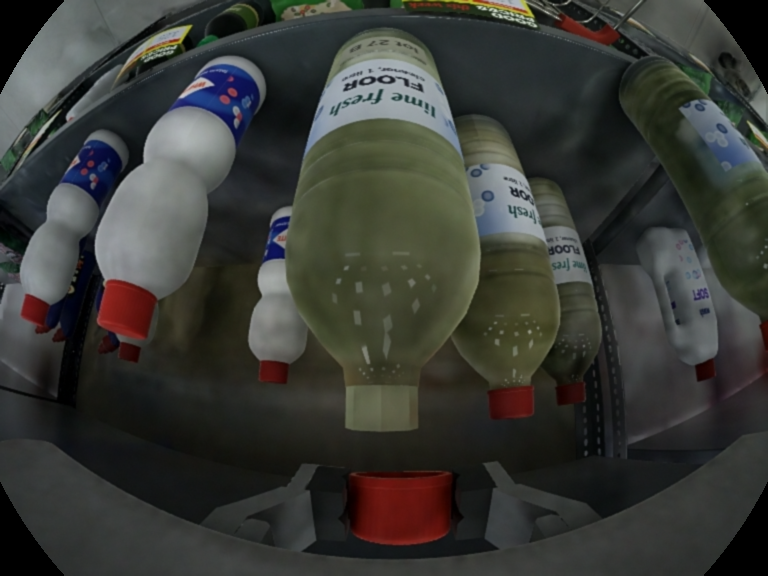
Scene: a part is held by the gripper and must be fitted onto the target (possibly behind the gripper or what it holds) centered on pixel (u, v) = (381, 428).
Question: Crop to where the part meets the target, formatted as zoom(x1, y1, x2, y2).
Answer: zoom(310, 366, 520, 576)
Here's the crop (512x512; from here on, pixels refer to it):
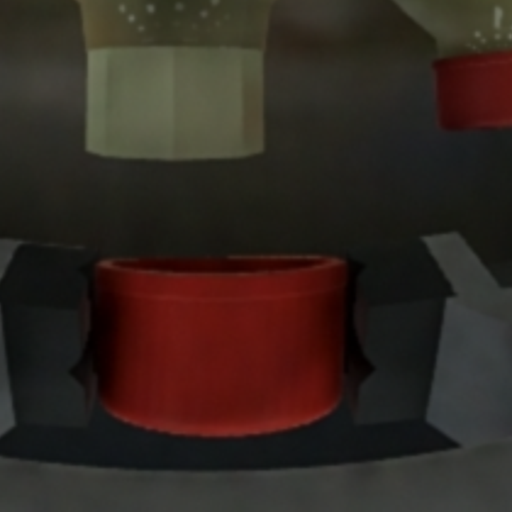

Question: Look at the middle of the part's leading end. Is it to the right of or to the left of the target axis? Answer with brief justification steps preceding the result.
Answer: Leading end at [221, 264], target at [173, 153]
Gap along the axis ≈ 13.4 mm
Pushed straight on, it lands at [221, 161]
Its miss has a component of 47.1 px to the right
Scale that way ≈ 7.53 px/mm
Offset = 47.1 / 7.53 = 6.3 mm
Answer: right

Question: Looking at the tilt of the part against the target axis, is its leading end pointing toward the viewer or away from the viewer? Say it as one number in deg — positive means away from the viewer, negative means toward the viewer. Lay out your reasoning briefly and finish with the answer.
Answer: Leading end at [221, 264]
10 mm back along its center line: [220, 340]
If it were straight, that would be at [220, 337]
The difference has a component of 3.6 px toward the viewer
At about 2.43 px/mm, that's 3.6 / 2.43 = 1.5 mm
Its back end leans asin(1.5 / 10) = 9° that way, so its leading end points away from the viewer
Answer: +9

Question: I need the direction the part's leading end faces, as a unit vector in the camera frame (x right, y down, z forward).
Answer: [0.01, -0.85, 0.53]

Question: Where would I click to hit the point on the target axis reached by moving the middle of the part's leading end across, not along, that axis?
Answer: [173, 241]
